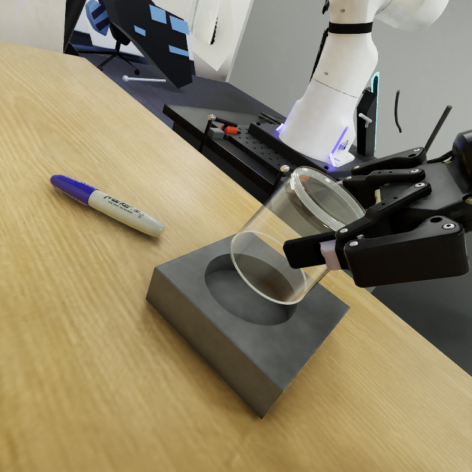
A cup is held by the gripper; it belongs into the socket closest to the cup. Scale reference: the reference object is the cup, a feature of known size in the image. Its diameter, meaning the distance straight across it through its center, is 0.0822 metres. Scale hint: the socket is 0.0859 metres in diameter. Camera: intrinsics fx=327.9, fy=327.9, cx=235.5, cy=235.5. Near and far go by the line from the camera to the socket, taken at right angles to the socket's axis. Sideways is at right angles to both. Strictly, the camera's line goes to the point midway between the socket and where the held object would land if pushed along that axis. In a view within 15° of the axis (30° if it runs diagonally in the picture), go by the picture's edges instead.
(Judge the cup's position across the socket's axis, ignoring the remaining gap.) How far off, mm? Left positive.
-5.1 mm
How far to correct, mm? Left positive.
5.1 mm
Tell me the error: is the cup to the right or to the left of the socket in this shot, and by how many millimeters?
To the right, 5.1 millimeters
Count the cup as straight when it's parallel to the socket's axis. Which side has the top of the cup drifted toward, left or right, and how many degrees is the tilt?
Right, 12.2°
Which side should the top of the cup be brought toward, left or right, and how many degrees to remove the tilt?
Left, 12.2°
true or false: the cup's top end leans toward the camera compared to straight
true
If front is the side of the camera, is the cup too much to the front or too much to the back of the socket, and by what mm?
Too much to the back, 19.0 mm.
